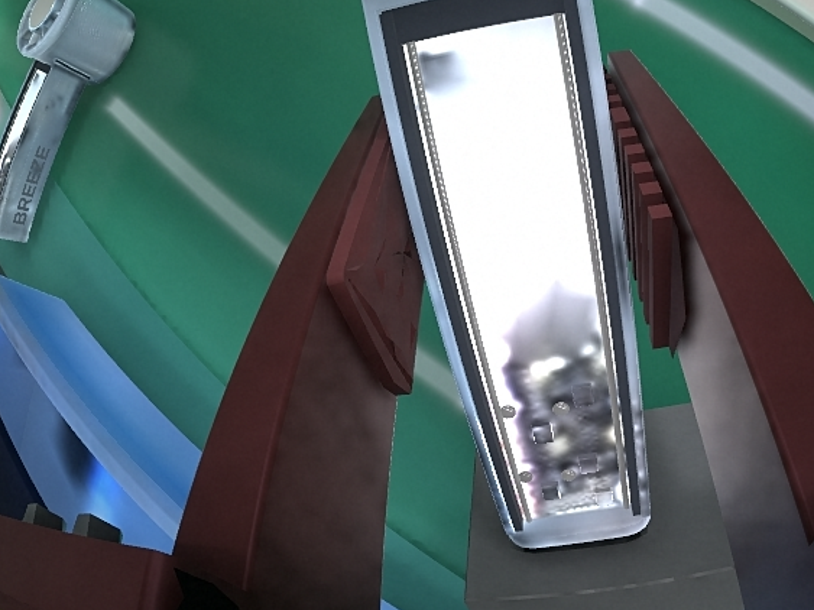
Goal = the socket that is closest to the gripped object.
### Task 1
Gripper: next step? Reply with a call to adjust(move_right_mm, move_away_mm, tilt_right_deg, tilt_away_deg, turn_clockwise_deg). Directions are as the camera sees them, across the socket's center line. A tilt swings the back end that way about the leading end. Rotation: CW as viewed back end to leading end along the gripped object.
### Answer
adjust(-0.5, 3.3, 2, -6, 0)

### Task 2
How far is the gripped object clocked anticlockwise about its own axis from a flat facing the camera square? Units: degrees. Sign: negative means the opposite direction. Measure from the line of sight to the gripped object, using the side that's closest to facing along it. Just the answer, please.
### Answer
-4.3
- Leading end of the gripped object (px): (576,488)
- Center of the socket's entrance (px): (574,489)
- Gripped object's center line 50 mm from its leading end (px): (537,288)
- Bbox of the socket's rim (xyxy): [508, 431, 651, 555]
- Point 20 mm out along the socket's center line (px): (565,432)
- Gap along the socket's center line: 4.7 mm
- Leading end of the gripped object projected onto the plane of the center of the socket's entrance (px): (578,500)
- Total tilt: 6.2°
